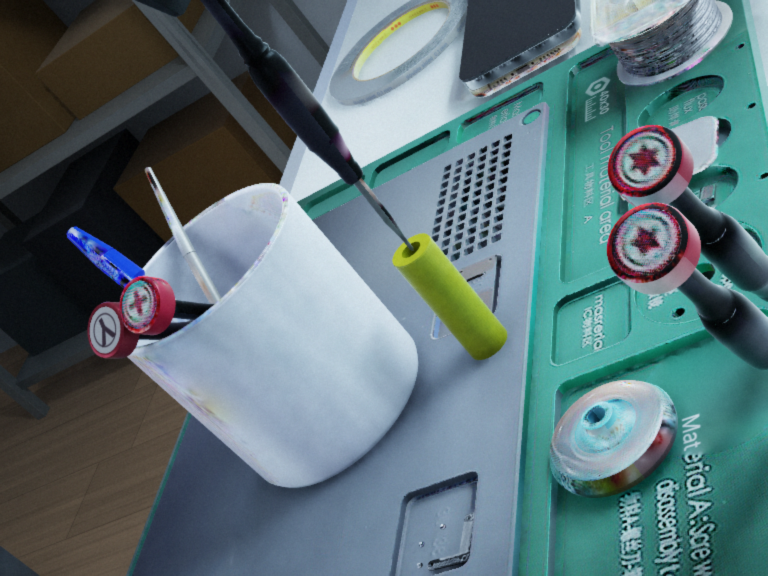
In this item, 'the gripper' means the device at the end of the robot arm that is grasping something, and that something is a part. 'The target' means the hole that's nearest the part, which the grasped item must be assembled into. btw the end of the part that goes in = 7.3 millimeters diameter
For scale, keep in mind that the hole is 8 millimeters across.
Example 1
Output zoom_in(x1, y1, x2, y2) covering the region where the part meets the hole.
zoom_in(340, 190, 440, 290)
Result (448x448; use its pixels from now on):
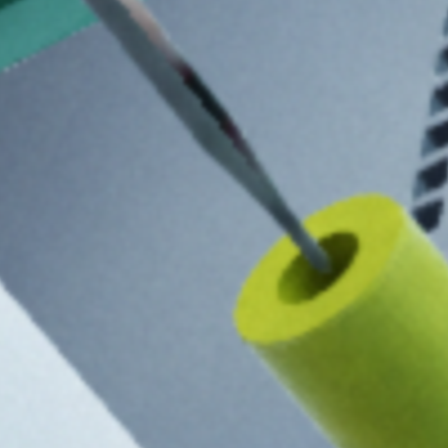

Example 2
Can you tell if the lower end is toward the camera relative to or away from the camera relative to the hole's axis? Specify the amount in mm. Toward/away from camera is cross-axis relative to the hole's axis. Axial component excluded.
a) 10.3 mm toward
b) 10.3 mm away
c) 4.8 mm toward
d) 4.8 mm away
c

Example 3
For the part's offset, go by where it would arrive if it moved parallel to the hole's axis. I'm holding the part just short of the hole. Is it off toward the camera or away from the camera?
It's off toward the camera.

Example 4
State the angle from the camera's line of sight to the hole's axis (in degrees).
63°

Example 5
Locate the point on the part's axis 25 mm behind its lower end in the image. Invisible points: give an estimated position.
(143, 40)

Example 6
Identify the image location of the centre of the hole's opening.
(317, 267)

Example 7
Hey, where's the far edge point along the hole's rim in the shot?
(302, 249)

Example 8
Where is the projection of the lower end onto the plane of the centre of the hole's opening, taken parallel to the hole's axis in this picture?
(339, 285)

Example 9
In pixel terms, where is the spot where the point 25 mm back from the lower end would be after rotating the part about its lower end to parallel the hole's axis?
(141, 47)

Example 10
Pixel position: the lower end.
(329, 272)

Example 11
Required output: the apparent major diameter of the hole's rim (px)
101 px

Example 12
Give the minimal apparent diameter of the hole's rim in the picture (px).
46 px

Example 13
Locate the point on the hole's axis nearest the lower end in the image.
(306, 254)

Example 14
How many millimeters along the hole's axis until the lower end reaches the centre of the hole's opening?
1.5 mm
